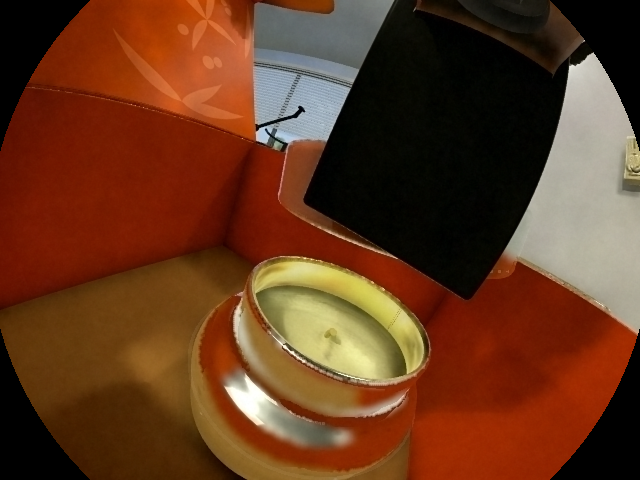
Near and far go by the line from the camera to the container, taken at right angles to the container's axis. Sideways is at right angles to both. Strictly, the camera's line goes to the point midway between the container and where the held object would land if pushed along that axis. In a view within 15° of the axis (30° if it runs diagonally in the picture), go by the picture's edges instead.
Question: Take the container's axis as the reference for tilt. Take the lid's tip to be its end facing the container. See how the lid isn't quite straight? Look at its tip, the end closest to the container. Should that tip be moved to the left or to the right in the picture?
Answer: Left
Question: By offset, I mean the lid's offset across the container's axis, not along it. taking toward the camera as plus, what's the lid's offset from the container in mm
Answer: -1 mm
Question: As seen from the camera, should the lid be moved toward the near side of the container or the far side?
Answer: near
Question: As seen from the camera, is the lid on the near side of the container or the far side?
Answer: far
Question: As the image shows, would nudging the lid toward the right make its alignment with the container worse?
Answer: Yes
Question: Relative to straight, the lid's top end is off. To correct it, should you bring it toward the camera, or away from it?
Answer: away
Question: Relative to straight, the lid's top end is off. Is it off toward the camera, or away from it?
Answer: toward
